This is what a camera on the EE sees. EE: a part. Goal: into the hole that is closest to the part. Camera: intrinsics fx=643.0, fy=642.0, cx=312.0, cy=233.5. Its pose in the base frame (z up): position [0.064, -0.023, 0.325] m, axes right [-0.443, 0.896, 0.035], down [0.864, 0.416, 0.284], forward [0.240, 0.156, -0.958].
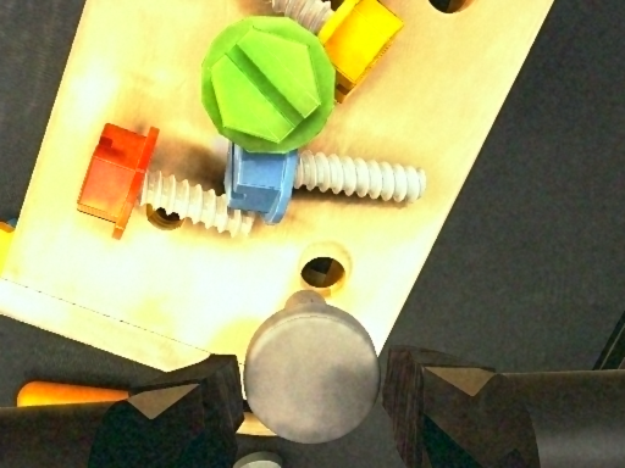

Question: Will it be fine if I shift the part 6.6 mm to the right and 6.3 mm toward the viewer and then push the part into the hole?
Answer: Not yet. Swing the part's rear end 5.8° away from the viewer, pivoting on its leading end. Then make that move, and guide it straight in.

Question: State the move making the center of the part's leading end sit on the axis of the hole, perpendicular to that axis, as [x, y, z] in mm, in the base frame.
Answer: [-8.8, 2.3, 0.0]

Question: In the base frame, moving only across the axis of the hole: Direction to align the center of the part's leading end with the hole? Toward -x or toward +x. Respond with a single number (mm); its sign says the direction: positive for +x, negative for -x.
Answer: -8.8

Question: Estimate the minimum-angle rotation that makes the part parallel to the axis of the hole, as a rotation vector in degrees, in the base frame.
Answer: [-2, 5, 0]
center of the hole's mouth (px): [323, 278]
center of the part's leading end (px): [306, 310]
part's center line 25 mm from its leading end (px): [308, 337]
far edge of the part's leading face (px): [308, 331]
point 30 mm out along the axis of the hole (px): [328, 316]
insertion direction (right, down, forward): [-0.03, -0.28, 0.96]
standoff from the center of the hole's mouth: 9.9 mm
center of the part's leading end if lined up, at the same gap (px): [324, 289]
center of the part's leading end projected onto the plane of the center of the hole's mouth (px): [305, 298]
